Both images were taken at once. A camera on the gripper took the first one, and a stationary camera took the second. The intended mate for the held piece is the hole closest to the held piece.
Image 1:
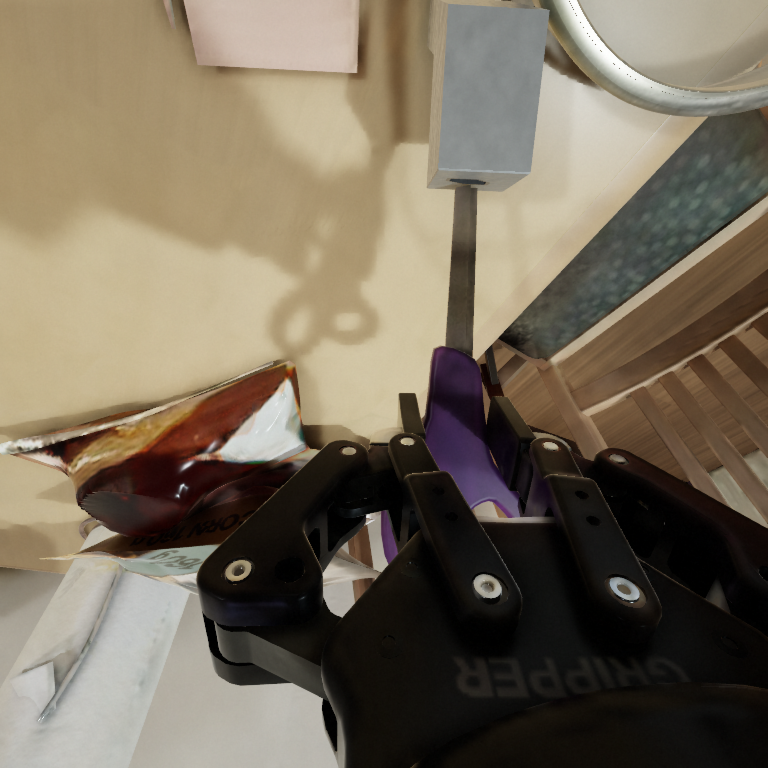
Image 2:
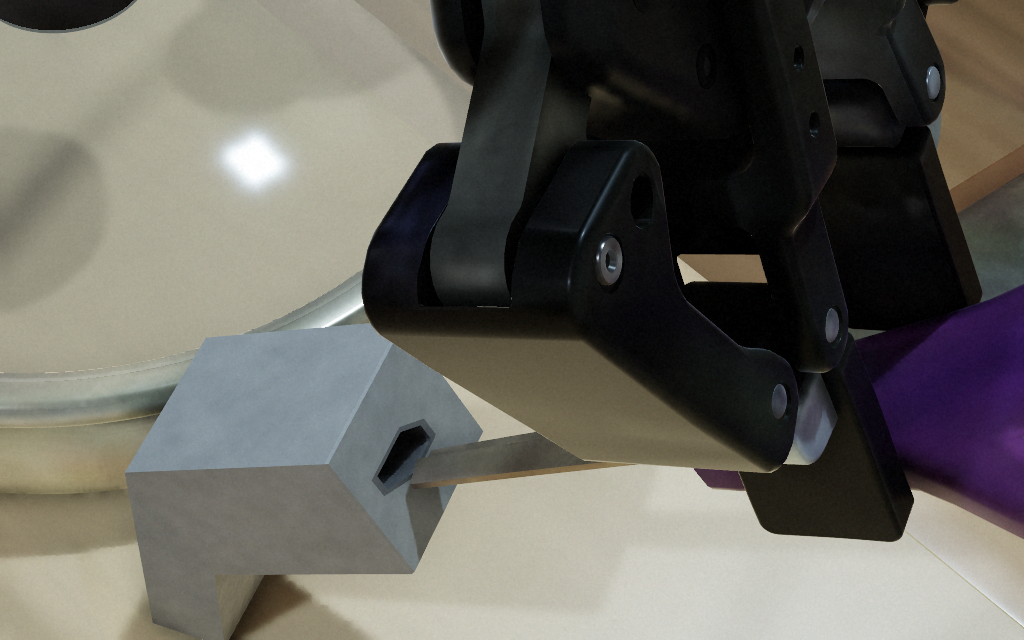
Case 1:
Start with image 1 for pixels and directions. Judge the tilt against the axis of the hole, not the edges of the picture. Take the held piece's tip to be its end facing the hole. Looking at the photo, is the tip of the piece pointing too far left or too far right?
It's pointing too far left.
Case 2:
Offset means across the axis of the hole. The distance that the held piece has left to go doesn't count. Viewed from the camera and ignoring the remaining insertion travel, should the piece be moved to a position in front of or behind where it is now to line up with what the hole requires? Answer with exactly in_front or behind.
in_front
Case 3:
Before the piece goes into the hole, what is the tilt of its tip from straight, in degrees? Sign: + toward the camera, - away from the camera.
-5.1°
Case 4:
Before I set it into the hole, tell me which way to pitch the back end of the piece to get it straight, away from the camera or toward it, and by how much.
Away from the camera by 5.1°
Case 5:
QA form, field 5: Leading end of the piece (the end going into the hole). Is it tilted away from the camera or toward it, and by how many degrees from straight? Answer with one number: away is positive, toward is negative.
5.1°
